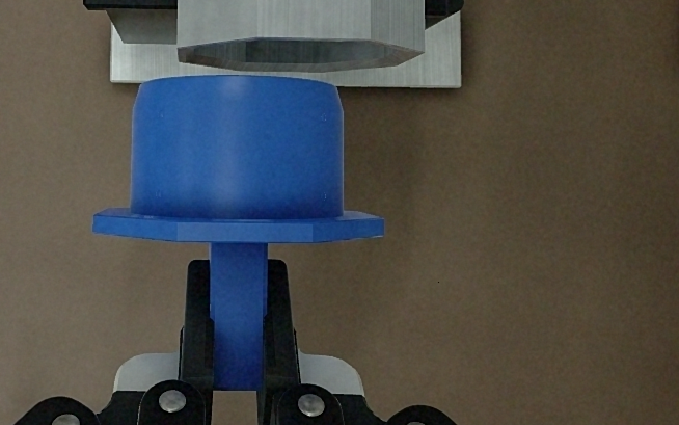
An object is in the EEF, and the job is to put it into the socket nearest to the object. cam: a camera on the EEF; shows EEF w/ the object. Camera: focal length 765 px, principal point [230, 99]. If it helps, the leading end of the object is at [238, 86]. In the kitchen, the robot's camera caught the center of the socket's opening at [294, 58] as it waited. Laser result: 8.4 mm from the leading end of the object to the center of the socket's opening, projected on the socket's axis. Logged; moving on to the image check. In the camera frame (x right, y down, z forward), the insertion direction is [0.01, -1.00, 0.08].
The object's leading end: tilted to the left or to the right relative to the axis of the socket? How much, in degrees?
0°

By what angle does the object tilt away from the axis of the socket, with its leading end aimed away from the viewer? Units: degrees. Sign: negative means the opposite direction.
1

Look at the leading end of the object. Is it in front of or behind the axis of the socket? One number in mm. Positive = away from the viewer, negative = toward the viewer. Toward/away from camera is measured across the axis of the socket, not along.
-11

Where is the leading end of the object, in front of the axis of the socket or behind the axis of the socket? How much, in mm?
in front, 11 mm

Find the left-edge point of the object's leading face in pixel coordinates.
[139, 85]

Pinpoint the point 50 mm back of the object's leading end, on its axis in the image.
[235, 306]

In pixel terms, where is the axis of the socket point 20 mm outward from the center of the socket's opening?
[294, 138]

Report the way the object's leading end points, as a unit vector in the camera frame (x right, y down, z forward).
[0.01, -1.00, 0.09]

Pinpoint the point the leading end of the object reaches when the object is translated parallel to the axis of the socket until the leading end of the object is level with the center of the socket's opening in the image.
[238, 51]
